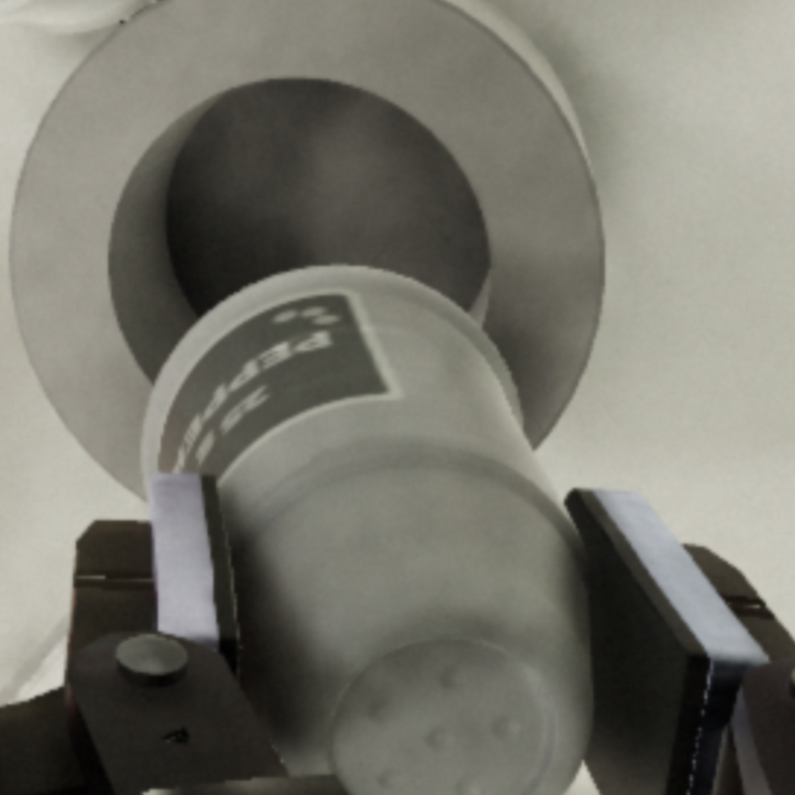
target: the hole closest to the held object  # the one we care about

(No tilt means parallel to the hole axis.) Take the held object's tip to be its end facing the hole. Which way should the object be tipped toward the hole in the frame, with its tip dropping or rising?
dropping

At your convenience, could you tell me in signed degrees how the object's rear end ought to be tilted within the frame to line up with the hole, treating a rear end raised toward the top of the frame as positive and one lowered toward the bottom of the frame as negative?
+2°

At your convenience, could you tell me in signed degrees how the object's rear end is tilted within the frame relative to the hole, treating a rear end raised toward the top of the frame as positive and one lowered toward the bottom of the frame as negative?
-2°

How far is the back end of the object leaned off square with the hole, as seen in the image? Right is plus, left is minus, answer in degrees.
14°

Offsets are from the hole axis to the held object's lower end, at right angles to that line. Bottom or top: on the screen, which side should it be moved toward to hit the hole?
top

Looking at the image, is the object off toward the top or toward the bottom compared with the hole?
It's off toward the bottom of the image.

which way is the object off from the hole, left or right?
right

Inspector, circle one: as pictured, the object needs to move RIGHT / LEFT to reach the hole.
Left
